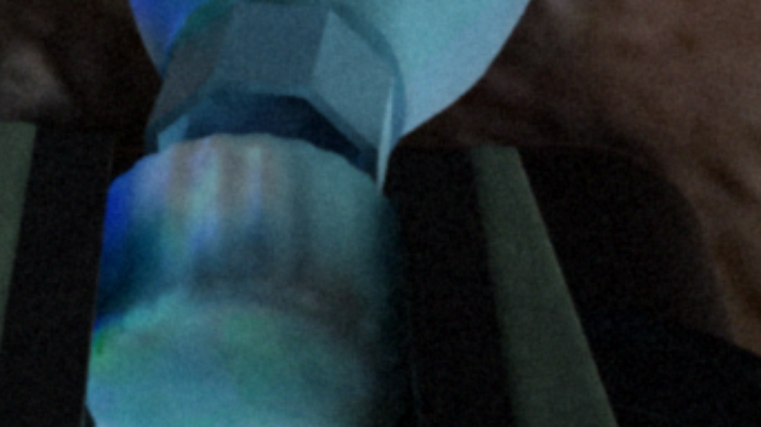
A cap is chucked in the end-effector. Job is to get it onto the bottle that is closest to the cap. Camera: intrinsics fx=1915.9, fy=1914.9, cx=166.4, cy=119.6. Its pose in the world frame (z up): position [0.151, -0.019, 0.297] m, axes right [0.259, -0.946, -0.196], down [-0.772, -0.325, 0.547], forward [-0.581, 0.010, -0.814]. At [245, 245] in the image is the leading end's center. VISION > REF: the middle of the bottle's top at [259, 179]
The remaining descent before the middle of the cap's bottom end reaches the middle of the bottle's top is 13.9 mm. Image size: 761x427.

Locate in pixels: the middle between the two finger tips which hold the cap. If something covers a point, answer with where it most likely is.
[246, 233]

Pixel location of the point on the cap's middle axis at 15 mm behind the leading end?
[242, 361]

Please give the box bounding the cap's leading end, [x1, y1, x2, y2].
[86, 130, 404, 349]

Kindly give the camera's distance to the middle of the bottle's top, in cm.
20.4 cm

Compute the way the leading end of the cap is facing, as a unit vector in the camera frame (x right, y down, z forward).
[0.04, -0.68, 0.73]

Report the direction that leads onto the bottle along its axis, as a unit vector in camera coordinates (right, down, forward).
[0.20, -0.55, 0.81]

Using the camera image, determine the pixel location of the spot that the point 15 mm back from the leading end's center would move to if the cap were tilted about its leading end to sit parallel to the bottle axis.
[218, 342]

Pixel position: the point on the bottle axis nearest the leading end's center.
[238, 259]

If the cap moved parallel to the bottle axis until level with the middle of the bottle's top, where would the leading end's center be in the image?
[266, 166]

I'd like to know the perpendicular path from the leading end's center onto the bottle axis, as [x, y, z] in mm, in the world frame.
[-1.9, 0.2, 0.0]

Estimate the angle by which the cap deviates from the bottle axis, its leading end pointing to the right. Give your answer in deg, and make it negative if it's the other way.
-10

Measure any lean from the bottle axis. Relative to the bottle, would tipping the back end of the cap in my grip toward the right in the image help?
No

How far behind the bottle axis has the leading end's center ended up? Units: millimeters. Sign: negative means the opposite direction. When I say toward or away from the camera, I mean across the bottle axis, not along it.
-1.9

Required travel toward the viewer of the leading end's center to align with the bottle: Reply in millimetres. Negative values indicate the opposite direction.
-1.9

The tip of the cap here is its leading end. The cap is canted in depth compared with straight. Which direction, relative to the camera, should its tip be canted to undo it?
Away from the camera

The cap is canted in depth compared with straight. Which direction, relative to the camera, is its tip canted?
Toward the camera

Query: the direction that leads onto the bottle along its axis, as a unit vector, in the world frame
[0.00, 0.00, -1.00]

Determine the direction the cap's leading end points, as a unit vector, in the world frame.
[0.11, 0.19, -0.98]
